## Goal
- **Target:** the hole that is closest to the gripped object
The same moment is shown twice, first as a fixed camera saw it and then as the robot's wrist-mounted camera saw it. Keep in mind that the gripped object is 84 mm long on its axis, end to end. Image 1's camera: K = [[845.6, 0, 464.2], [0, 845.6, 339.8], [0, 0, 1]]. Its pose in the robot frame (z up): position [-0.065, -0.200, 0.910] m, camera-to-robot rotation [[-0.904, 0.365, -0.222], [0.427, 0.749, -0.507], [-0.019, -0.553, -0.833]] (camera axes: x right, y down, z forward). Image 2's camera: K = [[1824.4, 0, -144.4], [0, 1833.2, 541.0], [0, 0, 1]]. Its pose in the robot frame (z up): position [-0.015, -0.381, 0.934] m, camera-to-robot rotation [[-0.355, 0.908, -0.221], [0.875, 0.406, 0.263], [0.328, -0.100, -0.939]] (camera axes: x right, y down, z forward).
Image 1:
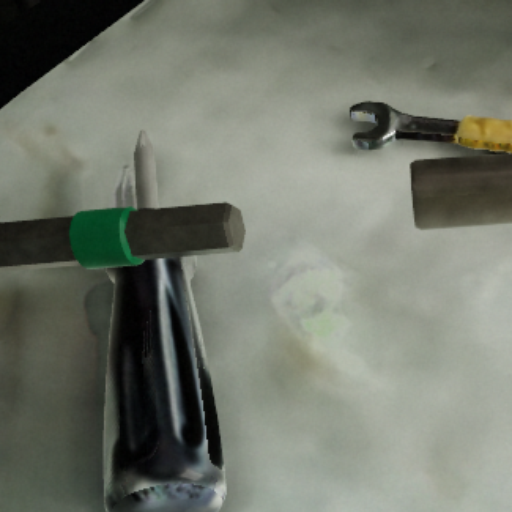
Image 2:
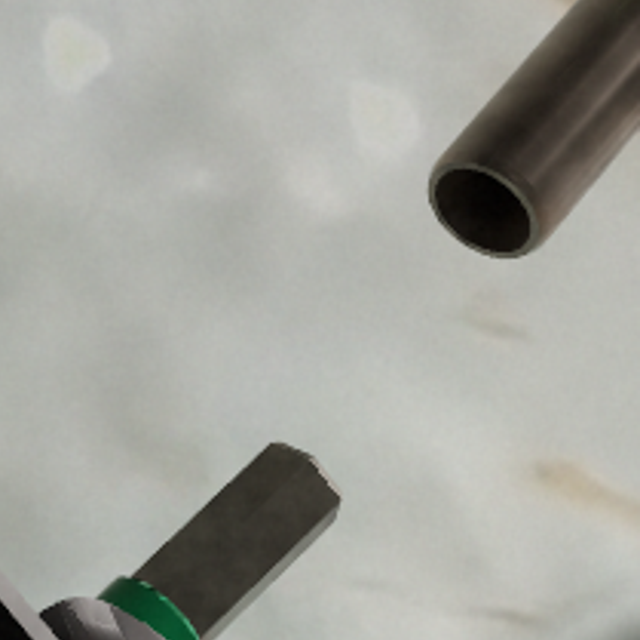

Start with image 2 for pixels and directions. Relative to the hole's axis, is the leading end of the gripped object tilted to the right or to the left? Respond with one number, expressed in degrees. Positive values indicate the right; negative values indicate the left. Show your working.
Leading end at (308, 476)
10 mm back along its center line: (230, 552)
If it were straight, that would be at (240, 557)
The difference has a component of 11.0 px to the left
At about 11.8 px/mm, that's 11.0 / 11.8 = 0.9 mm
Its tail end leans asin(0.9 / 10) = 5° that way, so its leading end points to the right
Answer: +5
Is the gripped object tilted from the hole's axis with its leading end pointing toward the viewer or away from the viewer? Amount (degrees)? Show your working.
If it were straight, the gripped object would be seen about 63° from end-on
It's seen about 66° from end-on
Its tail end leans 66 - 63 = 3° away from the viewer, so its leading end points toward the viewer
Answer: Toward, 3°
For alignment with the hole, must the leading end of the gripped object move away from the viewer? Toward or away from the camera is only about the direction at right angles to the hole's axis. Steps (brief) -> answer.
Image 2: leading end at (308, 476), hole at (482, 211)
Image 1: leading end at (237, 227), hole at (413, 195)
Let g be the gap along the axis, d the offset away from image 2's camera, and s the offset to the right in image 2
s ≈ 3.5 mm
In image 2 it looks 26.0 mm out along the axis: 0.8 g + 0.59 d - 0.01 s = 26.0
In image 1 it looks 3.1 mm across the axis (down is positive): 0.89 d + 0.46 s = 3.1
Solving: g = 31.3 mm, d = 1.7 mm
Answer: No
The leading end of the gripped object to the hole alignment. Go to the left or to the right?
Left
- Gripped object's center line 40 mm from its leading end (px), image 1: (23, 245)
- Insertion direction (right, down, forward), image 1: [1.00, -0.08, 0.01]
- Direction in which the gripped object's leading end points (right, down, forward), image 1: [0.99, -0.07, -0.10]
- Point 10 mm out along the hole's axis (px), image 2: (420, 283)
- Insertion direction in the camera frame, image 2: [0.65, -0.70, 0.29]
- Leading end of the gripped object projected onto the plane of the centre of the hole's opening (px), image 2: (505, 243)
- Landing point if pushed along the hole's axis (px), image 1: (414, 213)
